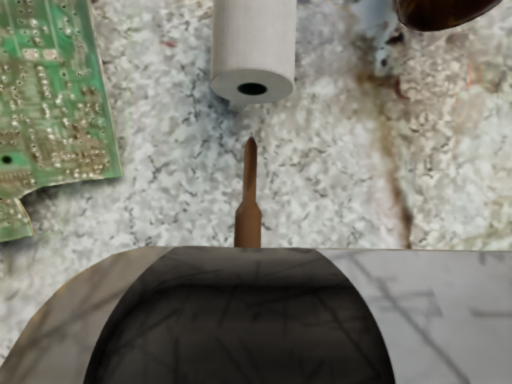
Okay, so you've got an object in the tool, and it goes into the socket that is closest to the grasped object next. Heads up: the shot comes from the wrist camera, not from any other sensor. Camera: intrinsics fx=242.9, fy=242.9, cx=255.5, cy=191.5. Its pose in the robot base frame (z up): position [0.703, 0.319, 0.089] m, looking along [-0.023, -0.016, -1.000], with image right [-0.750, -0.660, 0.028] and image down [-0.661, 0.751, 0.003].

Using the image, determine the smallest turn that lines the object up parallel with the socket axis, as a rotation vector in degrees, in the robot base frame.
[-9, -8, 1]
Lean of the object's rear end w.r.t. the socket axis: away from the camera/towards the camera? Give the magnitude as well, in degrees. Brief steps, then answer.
If it were straight, the object would be seen about 76° from end-on
It's seen about 64° from end-on
Its rear end leans 76 - 64 = 12° towards the camera, so its leading end points away from the camera
=> towards, 12°
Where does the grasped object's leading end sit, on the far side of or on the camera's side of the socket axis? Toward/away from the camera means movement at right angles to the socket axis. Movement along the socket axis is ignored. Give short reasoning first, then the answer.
Leading end at x=251, y=130, socket at x=252, y=89
Gap along the axis ≈ 18.5 mm
Pushed straight in, it lands at x=253, y=82
Its miss has a component of 6.4 px towards the camera
Scale that way ≈ 1.08 px/mm
Offset = 6.4 / 1.08 = 5.9 mm
=> camera's side
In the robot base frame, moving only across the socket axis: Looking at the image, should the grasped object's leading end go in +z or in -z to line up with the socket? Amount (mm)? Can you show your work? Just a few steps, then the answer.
Move right ≈ -0.2 mm, along [-0.77, -0.64, 0.00]
Move away from the camera ≈ 6.0 mm, along [0.00, 0.00, -1.00]
z: -0.2 × 0.0 + 6.0 × -1.0 = -6.0 mm
=> -z, 6.0 mm
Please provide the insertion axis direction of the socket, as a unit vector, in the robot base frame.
[0.64, -0.77, 0.00]
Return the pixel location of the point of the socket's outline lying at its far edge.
x=252, y=94
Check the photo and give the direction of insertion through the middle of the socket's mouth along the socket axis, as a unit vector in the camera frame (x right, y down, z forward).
[0.03, -1.00, 0.00]
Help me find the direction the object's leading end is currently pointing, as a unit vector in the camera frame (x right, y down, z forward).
[0.03, -0.98, 0.21]
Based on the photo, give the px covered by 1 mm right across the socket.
2.4
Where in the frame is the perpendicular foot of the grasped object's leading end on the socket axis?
x=251, y=134
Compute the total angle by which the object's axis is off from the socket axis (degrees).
12°
